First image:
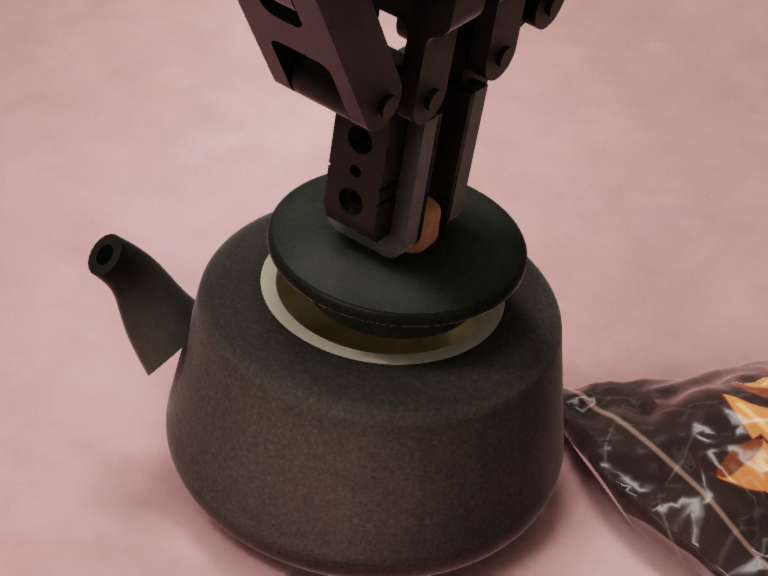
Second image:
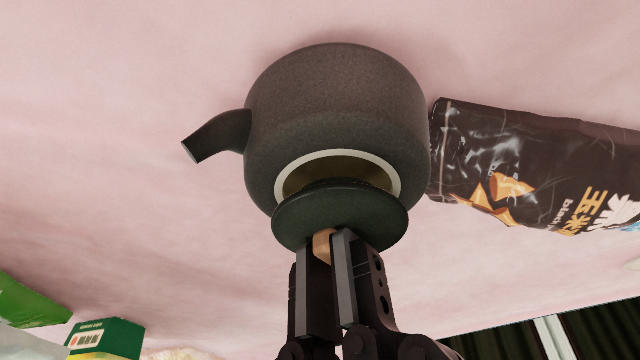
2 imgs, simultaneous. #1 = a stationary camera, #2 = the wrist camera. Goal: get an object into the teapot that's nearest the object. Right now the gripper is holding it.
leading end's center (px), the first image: [392, 284]
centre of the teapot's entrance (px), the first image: [383, 286]
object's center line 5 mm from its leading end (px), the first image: [394, 266]
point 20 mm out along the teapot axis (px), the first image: [391, 217]
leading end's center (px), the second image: [338, 205]
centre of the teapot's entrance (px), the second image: [337, 193]
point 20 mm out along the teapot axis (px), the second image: [338, 231]
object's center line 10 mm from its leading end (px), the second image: [339, 223]
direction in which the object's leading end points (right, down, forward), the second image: [-0.01, -0.76, 0.64]
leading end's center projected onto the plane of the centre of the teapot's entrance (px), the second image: [337, 199]
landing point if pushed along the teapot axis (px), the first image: [390, 296]

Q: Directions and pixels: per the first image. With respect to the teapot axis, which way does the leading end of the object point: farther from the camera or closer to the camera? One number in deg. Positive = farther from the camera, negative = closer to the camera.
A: 0

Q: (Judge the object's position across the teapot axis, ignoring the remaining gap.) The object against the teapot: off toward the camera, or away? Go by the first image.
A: toward the camera

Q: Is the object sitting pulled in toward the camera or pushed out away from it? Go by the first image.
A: Pulled in toward the camera, 3 mm.
